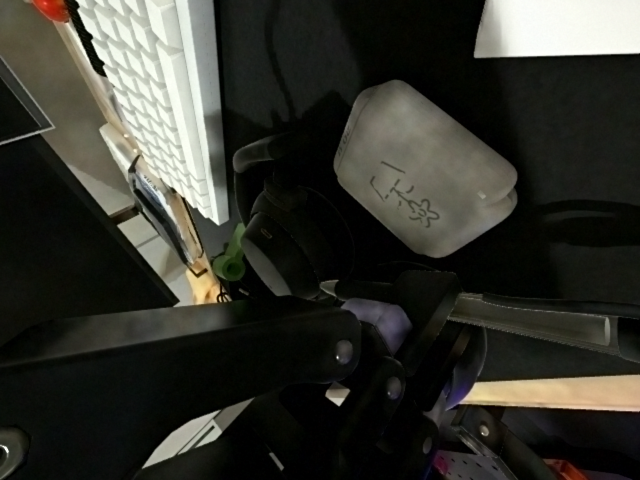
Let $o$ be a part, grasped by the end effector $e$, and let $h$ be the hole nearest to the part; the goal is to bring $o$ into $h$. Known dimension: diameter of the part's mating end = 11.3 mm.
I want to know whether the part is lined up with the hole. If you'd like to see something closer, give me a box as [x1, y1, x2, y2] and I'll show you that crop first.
[170, 170, 410, 410]
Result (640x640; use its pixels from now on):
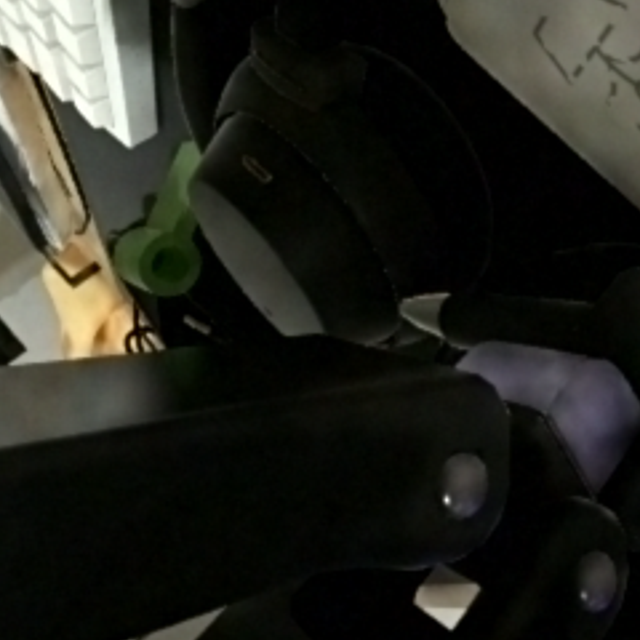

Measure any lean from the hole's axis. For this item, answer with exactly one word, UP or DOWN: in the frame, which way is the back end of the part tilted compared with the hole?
UP

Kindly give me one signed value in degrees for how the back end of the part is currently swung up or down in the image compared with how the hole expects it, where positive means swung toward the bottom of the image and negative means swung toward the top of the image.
-3°

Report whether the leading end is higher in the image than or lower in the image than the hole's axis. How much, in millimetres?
6.5 mm higher

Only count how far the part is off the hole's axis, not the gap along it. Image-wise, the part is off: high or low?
High

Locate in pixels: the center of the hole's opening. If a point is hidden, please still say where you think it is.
(170, 265)

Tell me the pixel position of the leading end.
(406, 308)

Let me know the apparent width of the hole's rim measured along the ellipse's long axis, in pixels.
40

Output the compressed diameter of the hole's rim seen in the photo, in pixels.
37

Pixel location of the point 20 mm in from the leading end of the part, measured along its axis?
(468, 318)

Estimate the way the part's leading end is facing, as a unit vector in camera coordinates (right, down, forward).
[-0.58, 0.04, 0.81]

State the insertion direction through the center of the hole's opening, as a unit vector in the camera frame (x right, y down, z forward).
[-0.58, -0.01, 0.82]

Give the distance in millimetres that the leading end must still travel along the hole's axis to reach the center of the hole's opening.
Can't tell exactly at this size: about 143 to 174 mm. A closer look would help.

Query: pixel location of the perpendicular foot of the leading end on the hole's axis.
(401, 338)

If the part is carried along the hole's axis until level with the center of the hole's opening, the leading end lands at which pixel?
(174, 248)

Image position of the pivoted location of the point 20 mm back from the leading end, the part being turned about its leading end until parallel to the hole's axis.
(468, 323)
